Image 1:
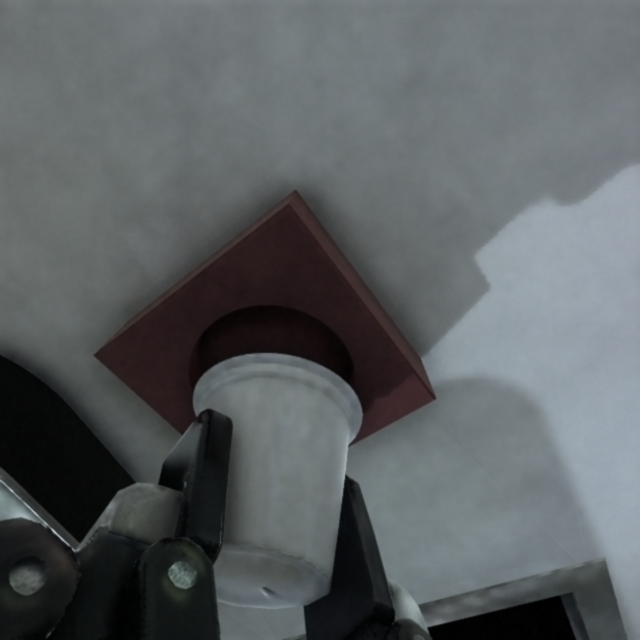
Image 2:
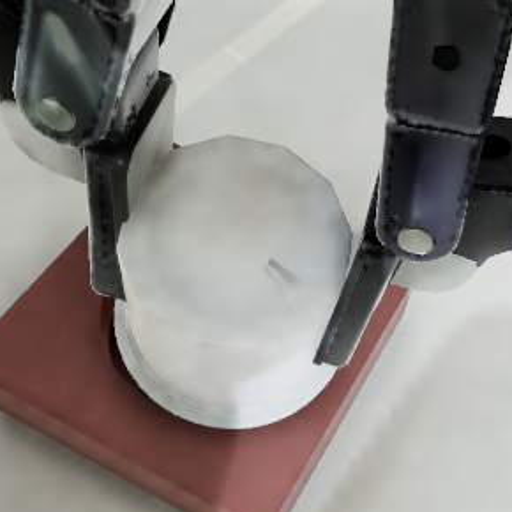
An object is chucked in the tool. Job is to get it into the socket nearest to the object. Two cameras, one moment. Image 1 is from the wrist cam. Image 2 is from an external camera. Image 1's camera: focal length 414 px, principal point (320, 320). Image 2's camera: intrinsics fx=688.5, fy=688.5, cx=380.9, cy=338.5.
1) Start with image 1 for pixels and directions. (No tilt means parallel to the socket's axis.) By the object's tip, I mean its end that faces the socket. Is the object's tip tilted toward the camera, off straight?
Yes.
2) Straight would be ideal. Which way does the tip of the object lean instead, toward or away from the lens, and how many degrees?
Toward the lens, 13.9°
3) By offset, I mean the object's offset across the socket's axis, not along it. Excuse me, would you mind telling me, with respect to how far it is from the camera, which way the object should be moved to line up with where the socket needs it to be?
Nearer the camera
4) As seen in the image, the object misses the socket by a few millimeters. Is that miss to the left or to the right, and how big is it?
To the right, 4 mm
